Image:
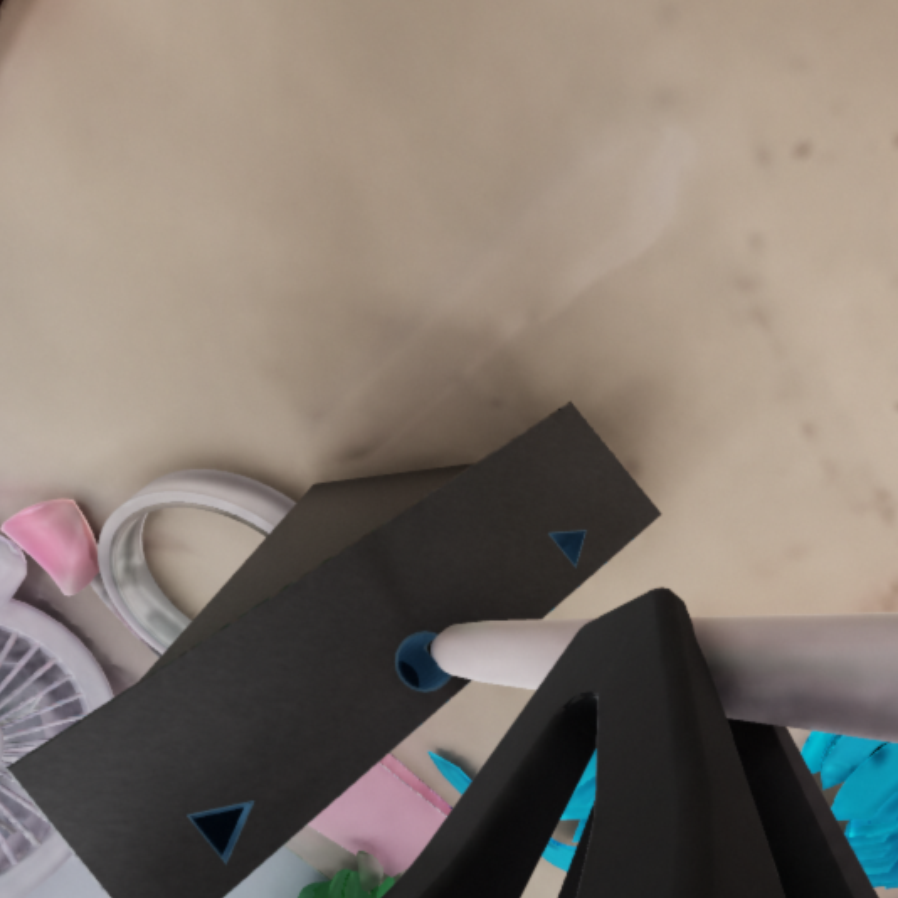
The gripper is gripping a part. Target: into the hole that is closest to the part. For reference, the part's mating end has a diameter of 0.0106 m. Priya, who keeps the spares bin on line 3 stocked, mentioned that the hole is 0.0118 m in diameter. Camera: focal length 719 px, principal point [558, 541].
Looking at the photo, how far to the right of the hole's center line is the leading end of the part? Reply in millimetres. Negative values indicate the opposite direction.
-0.5
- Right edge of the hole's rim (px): [452, 663]
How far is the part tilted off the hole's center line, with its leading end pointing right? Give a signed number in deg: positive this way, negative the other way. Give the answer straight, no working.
-7
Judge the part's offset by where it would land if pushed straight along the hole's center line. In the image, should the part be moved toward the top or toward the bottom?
Bottom
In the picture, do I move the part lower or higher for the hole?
Move it lower in the picture.
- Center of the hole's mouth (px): [425, 661]
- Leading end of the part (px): [426, 647]
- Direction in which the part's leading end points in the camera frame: [-0.52, 0.10, 0.85]
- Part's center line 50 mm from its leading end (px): [547, 654]
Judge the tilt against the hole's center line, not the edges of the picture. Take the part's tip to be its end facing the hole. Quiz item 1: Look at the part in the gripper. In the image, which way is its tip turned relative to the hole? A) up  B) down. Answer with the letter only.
A
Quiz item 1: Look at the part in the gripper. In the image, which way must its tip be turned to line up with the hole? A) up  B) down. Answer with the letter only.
B
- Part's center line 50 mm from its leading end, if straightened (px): [514, 575]
